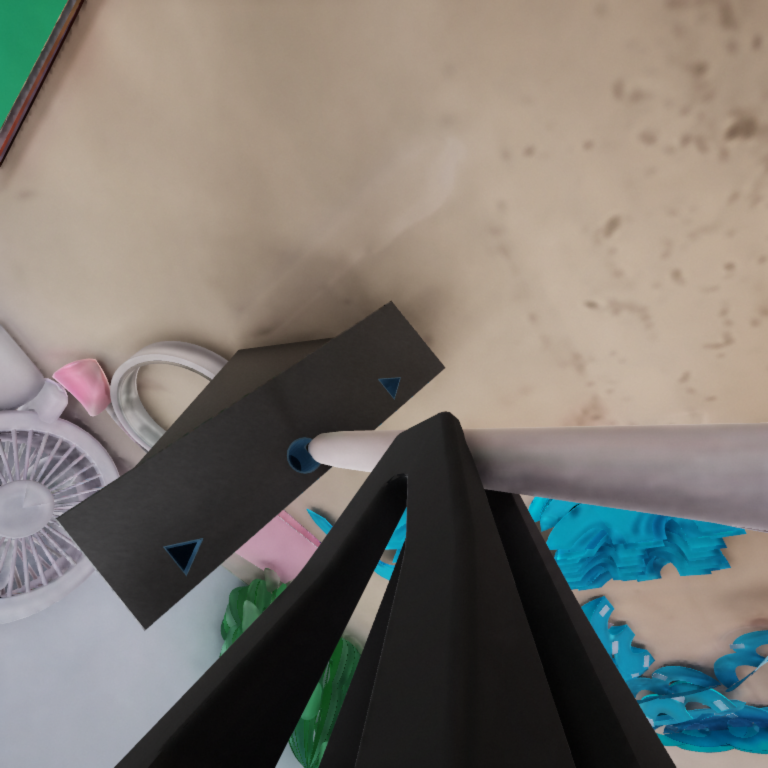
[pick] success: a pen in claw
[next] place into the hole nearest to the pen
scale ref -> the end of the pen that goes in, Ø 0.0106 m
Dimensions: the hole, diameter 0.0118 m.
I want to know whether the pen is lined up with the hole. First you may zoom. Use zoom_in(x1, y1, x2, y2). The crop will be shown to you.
zoom_in(250, 380, 370, 500)
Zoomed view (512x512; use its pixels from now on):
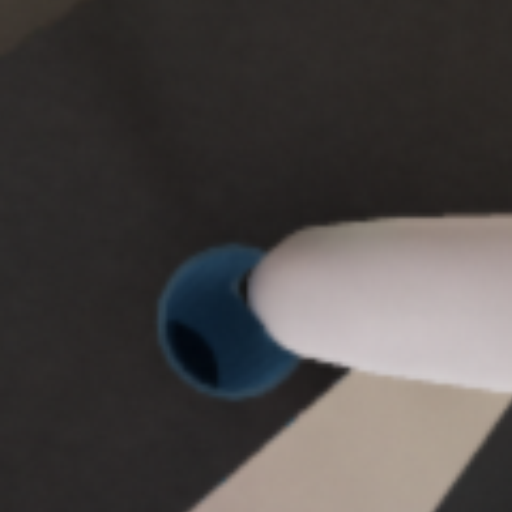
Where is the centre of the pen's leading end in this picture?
x=237, y=286
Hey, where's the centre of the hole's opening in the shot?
x=235, y=320
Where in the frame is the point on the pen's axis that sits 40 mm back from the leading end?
x=465, y=299
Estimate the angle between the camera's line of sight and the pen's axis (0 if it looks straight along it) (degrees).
21.1°
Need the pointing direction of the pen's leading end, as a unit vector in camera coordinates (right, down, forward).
[-0.52, 0.10, 0.85]
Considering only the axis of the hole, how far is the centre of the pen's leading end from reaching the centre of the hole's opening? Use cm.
0.2 cm
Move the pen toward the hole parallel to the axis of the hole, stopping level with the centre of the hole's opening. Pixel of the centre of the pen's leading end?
x=231, y=290
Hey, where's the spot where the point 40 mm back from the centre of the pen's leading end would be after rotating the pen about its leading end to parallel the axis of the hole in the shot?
x=402, y=150
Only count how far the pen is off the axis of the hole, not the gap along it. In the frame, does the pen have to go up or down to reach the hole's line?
It has to go down in the frame.
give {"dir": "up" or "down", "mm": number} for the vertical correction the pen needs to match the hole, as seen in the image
{"dir": "down", "mm": 2}
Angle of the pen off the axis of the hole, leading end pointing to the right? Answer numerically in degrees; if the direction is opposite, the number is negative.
-7.3
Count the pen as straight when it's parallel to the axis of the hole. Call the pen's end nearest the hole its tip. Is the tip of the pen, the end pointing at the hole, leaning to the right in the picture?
No
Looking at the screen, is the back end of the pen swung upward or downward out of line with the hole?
downward
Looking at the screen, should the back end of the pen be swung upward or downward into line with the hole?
upward
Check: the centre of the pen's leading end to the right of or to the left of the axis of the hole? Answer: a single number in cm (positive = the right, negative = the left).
0.0
